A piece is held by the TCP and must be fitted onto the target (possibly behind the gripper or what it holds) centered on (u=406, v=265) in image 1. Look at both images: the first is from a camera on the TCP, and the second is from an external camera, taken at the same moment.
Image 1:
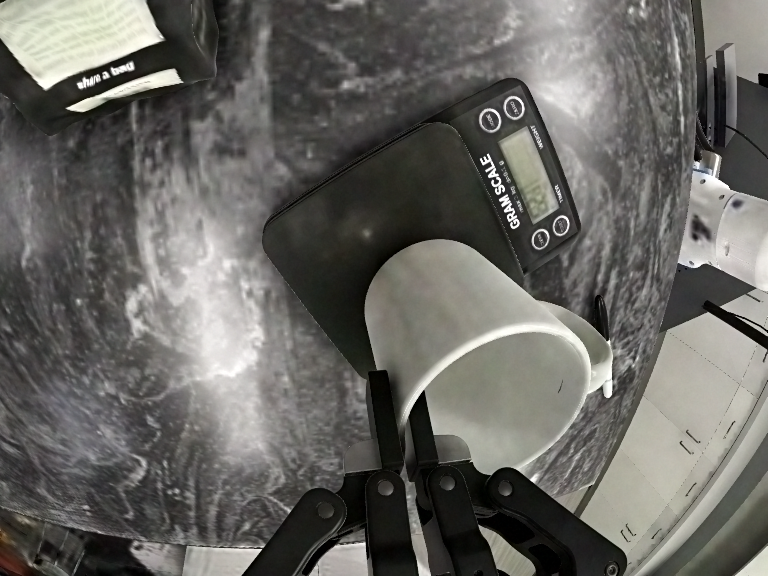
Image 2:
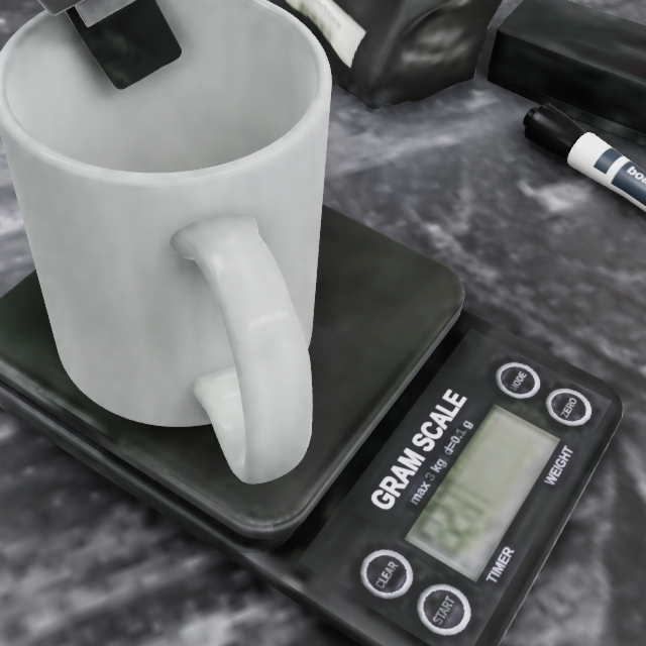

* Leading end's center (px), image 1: (432, 304)
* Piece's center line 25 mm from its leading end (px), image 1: (445, 325)
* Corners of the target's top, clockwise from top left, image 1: (249, 236), (449, 112), (531, 290), (370, 389)
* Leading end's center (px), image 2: (186, 325)
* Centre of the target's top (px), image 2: (229, 306)
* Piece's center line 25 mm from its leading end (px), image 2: (181, 270)
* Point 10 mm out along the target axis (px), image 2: (229, 287)
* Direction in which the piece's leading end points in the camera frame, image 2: [-0.05, 0.65, 0.76]
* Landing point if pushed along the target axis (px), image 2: (187, 352)
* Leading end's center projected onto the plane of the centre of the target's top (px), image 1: (426, 295)

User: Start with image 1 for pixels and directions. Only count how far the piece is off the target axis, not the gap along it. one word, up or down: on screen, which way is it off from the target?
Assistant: down

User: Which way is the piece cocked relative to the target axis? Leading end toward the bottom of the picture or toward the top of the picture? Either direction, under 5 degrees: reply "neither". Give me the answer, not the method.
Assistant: neither

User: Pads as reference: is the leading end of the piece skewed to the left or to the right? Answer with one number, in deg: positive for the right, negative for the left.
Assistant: -1

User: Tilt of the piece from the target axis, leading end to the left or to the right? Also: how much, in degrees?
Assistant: 0 degrees

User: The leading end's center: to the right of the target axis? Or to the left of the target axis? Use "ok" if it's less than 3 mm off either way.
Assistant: Right

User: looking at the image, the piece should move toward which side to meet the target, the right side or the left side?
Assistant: the left side
